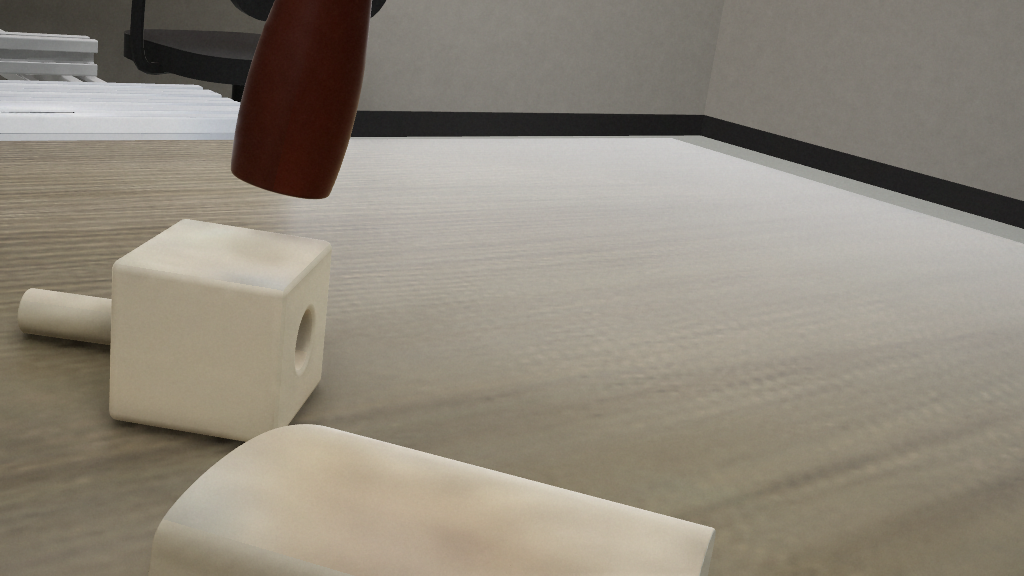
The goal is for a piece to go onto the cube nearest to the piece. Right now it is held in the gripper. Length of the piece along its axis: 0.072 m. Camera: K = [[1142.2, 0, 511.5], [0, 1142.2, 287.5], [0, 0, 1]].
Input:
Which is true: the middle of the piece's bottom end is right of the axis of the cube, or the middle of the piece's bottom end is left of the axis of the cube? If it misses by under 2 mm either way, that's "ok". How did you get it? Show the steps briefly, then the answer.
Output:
Lower end at (279, 185), cube at (229, 248)
Gap along the axis ≈ 11.4 mm
Pushed straight on, it lands at (275, 248)
Its miss has a component of 45.3 px right
Scale that way ≈ 5.92 px/mm
Offset = 45.3 / 5.92 = 7.7 mm
Final answer: right
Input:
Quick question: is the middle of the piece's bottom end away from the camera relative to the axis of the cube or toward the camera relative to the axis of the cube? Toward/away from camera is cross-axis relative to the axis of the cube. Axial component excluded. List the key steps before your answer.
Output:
Lower end at (279, 185), cube at (229, 248)
Gap along the axis ≈ 11.4 mm
Pushed straight on, it lands at (275, 248)
Its miss has a component of 3.4 px away from the camera
Scale that way ≈ 1.63 px/mm
Offset = 3.4 / 1.63 = 2.1 mm
Final answer: away
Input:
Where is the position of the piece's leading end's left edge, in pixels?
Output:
(228, 172)
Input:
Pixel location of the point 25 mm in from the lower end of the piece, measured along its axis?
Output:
(315, 42)
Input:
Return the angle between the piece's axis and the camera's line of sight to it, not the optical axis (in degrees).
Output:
79 degrees
